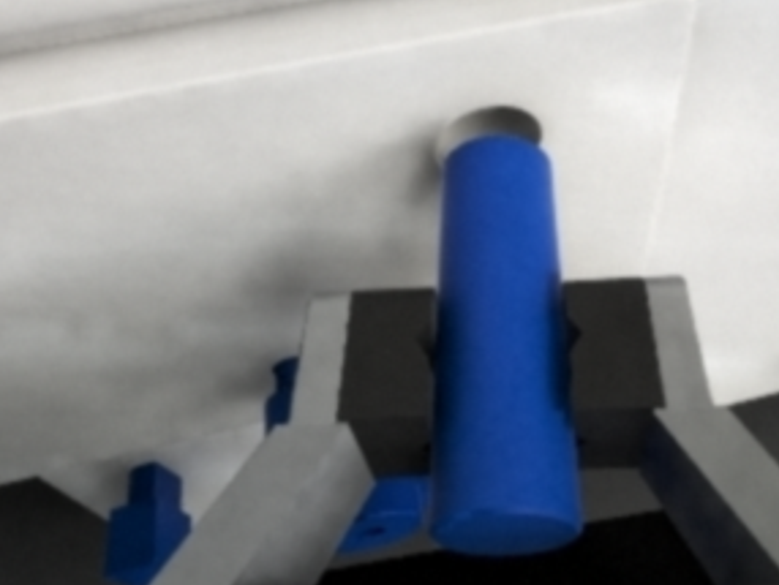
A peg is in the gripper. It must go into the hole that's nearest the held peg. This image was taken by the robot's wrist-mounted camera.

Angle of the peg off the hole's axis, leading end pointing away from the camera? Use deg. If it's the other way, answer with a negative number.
3
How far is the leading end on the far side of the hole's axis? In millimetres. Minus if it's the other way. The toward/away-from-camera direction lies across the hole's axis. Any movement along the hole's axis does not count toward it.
-3.3
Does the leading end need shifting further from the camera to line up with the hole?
Yes
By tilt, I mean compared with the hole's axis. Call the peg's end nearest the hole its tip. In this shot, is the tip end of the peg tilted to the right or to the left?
It's tilted to the right.
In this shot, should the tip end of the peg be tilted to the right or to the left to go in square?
It should be tilted to the left.
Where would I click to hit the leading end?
(497, 169)
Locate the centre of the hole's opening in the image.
(488, 145)
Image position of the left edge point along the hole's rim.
(436, 160)
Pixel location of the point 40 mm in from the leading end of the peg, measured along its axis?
(503, 447)
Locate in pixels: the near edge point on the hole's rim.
(478, 110)
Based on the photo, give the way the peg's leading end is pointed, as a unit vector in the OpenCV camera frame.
[-0.03, -0.74, 0.67]
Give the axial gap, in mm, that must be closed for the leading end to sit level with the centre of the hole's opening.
7.6 mm
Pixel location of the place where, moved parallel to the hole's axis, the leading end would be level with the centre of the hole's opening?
(486, 131)
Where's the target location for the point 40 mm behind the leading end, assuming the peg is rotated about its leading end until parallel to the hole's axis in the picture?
(575, 440)
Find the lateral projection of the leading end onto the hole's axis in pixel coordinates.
(499, 182)
